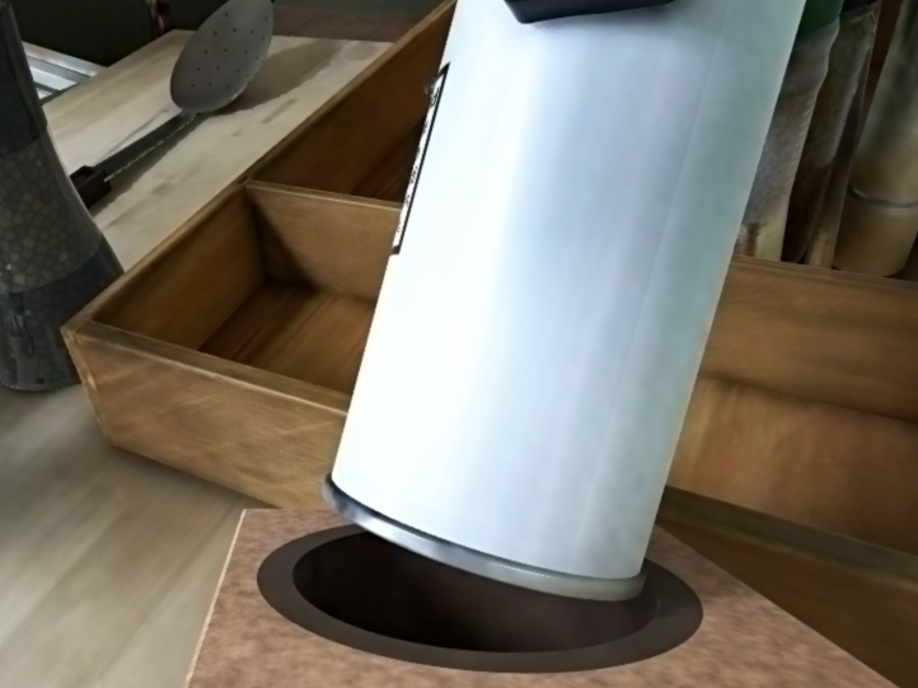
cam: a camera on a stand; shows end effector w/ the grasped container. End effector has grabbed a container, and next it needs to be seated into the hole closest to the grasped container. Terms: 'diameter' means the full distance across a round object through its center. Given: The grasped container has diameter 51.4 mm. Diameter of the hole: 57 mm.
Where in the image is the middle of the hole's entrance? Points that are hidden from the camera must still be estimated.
x=467, y=575

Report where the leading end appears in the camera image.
x=474, y=533

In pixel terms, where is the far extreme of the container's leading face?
x=472, y=504

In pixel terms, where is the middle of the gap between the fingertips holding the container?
x=620, y=98

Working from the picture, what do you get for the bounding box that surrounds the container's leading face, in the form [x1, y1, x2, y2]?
[321, 481, 640, 601]

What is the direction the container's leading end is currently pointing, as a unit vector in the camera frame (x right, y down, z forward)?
[-0.25, 0.97, 0.06]

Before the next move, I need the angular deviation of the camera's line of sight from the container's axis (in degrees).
78°

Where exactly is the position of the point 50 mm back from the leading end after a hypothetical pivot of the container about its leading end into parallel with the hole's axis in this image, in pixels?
x=482, y=220

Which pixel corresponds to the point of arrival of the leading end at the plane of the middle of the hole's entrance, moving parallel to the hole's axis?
x=473, y=575

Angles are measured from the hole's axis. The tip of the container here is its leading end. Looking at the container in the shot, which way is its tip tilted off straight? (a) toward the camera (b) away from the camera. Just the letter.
a

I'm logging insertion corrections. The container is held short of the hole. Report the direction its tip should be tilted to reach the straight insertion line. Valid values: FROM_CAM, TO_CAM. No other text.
FROM_CAM

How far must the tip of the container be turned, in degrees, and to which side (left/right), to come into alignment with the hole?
14 degrees, right

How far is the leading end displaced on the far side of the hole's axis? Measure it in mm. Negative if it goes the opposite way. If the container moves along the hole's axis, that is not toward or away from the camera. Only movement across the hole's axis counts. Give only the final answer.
0
